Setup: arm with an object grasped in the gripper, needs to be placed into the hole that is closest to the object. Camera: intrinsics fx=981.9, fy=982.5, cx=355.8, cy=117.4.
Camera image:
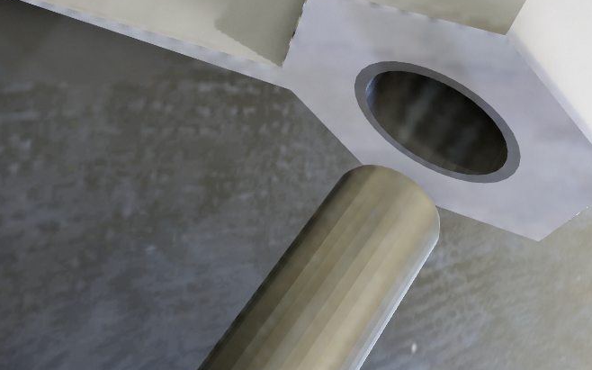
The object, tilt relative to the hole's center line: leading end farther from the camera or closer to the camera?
farther

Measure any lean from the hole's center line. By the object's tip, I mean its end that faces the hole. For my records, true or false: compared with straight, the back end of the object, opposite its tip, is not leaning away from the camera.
True

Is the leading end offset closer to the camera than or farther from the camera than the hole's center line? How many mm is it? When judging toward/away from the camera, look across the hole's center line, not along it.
3.9 mm closer
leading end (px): [393, 203]
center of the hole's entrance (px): [434, 125]
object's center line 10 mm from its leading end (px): [327, 300]
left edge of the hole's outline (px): [366, 85]
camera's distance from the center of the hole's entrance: 8.2 cm
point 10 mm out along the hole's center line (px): [378, 221]
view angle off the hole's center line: 61.1°
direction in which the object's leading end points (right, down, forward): [0.47, -0.61, 0.64]
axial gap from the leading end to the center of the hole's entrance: 9.8 mm
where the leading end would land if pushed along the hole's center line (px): [450, 106]
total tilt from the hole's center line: 13.6°
